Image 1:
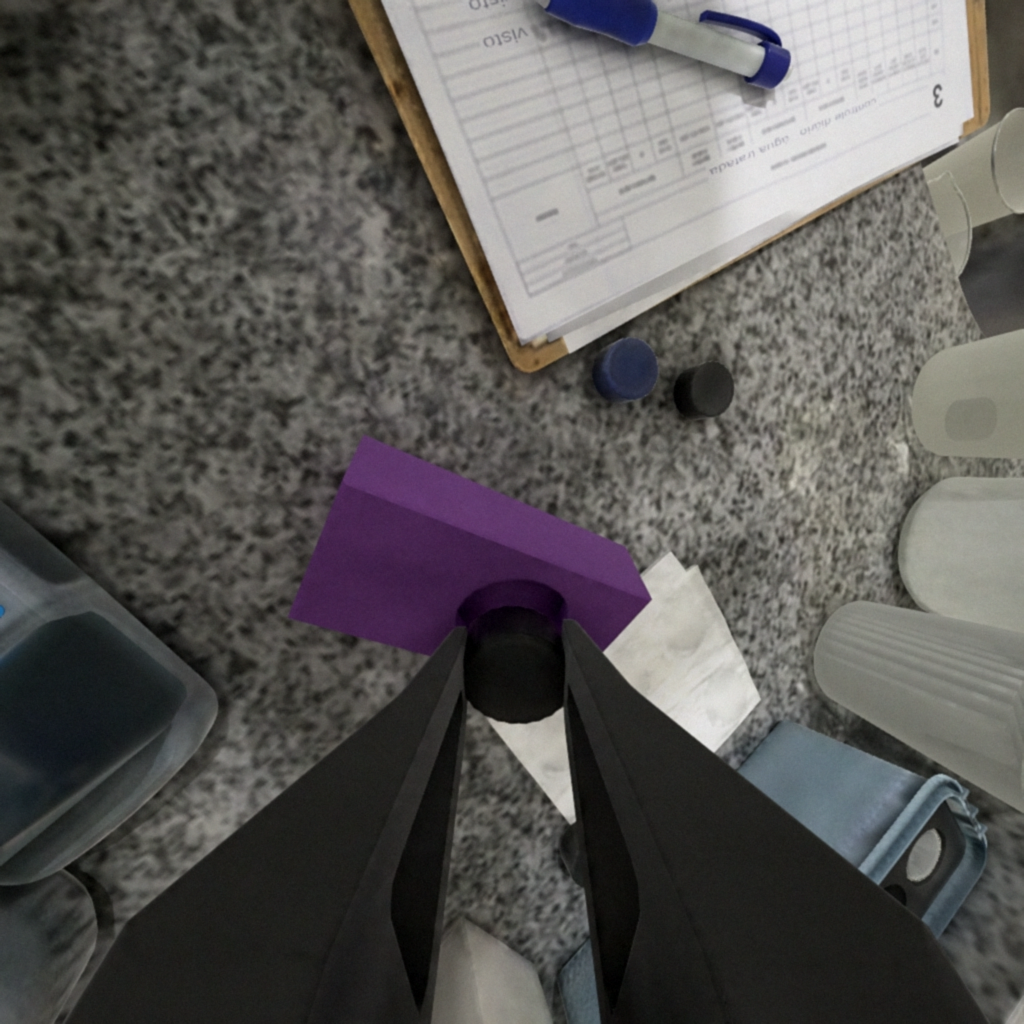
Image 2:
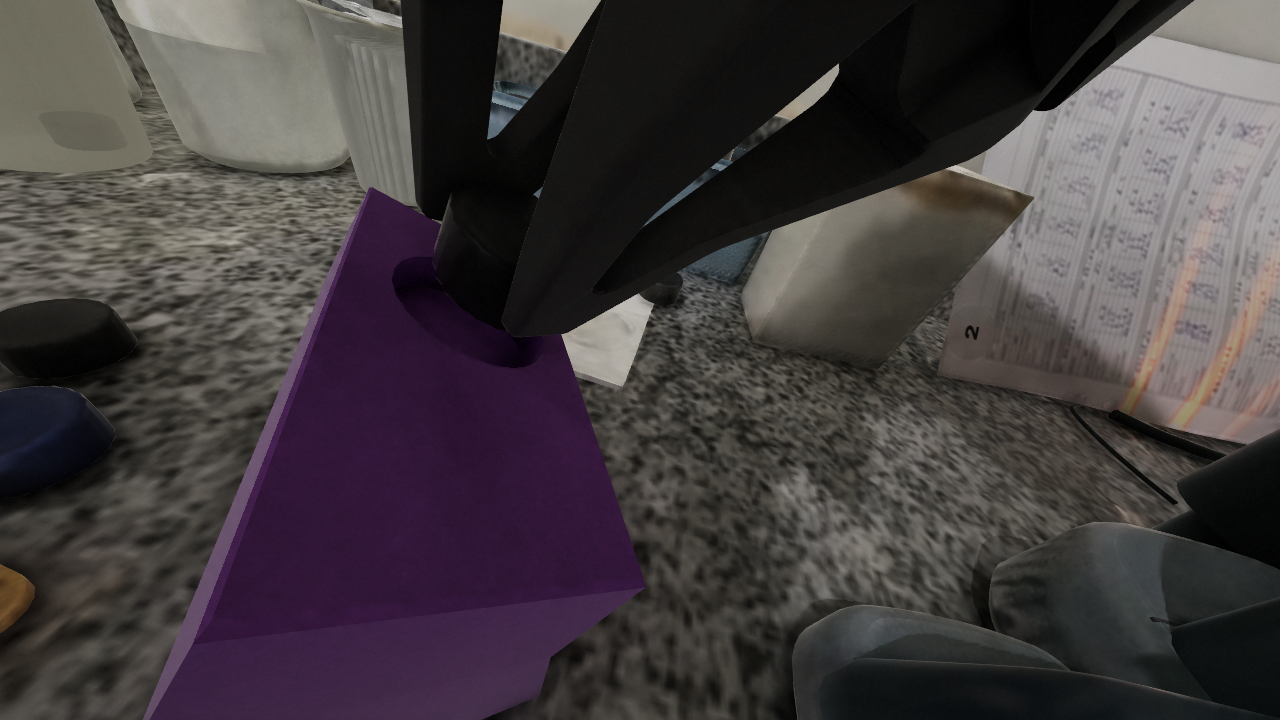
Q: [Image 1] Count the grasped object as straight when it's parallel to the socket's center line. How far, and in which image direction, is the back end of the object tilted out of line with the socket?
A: 4° to the left

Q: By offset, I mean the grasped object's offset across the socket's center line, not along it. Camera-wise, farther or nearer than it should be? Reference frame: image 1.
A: Farther

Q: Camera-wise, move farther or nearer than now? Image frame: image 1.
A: Nearer

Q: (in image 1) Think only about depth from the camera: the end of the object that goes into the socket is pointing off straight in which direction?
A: Away from the camera

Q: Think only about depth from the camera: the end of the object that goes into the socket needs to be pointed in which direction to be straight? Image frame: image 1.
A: Toward the camera

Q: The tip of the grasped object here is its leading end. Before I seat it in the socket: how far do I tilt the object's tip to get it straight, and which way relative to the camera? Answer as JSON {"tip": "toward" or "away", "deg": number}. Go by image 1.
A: {"tip": "toward", "deg": 14}
